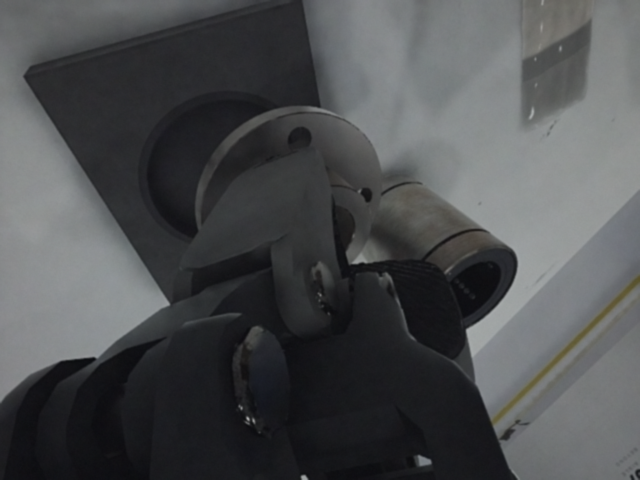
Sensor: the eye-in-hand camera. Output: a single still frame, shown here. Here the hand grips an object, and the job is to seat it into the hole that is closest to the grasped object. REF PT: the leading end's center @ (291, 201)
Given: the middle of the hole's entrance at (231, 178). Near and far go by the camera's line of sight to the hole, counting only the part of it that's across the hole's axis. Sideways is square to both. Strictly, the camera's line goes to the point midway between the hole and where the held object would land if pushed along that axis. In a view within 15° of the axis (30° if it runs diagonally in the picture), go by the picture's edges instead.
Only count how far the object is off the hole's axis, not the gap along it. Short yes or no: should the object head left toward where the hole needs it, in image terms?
Yes
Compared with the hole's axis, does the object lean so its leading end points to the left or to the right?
left
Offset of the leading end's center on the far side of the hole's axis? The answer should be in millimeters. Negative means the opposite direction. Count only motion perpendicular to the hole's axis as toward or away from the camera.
-7.6
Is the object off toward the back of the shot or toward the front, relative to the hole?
Toward the front
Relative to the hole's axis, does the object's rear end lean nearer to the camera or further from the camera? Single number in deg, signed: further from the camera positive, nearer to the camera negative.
-0.2
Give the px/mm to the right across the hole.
2.5
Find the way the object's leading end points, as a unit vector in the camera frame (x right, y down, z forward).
[-0.43, -0.52, 0.74]
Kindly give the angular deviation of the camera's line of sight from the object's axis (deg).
35.4
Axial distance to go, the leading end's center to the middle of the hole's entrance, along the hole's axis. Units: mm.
46.1 mm
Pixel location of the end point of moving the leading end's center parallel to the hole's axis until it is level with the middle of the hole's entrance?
(251, 145)
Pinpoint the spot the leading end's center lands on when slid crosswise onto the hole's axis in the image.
(264, 241)
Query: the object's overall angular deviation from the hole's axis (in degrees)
2.8
